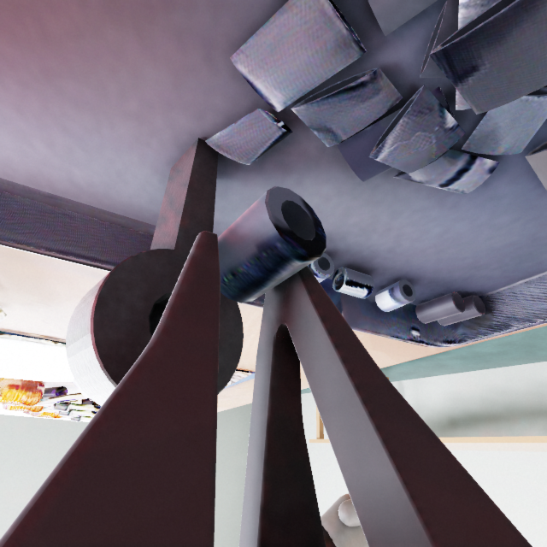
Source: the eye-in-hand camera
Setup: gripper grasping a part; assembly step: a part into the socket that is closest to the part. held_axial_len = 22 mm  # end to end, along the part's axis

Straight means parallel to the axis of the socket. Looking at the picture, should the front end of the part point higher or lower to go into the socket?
higher
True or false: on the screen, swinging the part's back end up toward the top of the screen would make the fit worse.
True
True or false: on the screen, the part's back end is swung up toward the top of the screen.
True
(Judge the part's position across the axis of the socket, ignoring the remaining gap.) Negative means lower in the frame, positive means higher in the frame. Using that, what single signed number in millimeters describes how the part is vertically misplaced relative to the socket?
+6.1 mm
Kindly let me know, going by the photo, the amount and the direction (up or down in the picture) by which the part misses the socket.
Up, 6.1 mm
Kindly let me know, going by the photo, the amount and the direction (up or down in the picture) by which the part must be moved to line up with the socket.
Down, 6.1 mm
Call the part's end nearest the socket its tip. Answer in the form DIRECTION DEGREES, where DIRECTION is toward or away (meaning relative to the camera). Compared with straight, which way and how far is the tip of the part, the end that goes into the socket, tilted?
toward 3
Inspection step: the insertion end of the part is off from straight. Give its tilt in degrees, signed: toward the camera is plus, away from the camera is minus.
3°
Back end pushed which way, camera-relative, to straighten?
Toward the camera.
